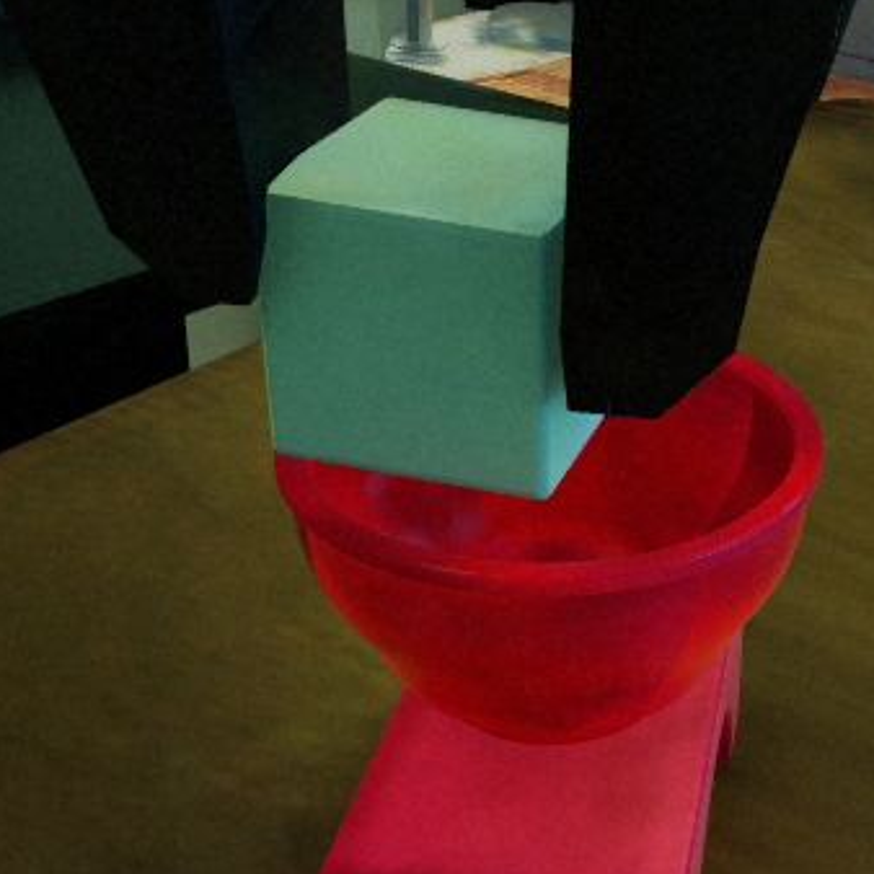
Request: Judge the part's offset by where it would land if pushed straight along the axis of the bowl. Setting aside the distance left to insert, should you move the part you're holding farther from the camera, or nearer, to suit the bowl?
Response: Farther
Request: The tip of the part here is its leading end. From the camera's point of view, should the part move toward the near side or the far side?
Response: Toward the far side.
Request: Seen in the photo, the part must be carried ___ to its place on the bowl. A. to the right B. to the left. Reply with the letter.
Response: A
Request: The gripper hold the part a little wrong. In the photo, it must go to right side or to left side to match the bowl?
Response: Right side
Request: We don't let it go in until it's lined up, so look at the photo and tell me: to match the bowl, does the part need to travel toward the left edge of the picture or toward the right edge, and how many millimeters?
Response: Toward the right edge, 8 mm
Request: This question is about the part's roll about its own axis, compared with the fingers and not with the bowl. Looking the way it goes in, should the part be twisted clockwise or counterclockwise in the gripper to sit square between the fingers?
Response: It should be twisted counterclockwise in the gripper.
